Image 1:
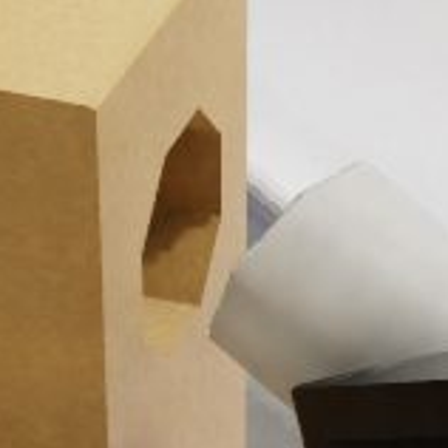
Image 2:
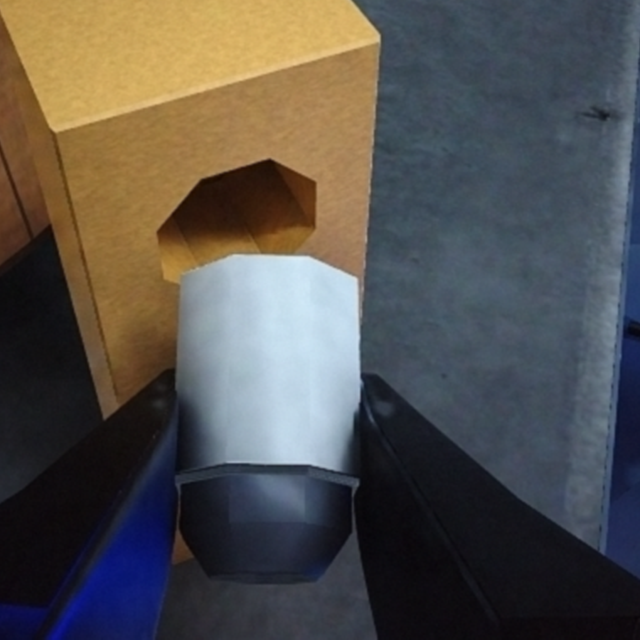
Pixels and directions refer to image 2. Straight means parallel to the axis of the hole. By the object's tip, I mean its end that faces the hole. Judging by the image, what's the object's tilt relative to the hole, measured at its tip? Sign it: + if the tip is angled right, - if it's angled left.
28°
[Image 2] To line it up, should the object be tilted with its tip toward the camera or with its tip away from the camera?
Tilt it 12° with its tip away from the camera.
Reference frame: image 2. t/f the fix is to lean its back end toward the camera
true
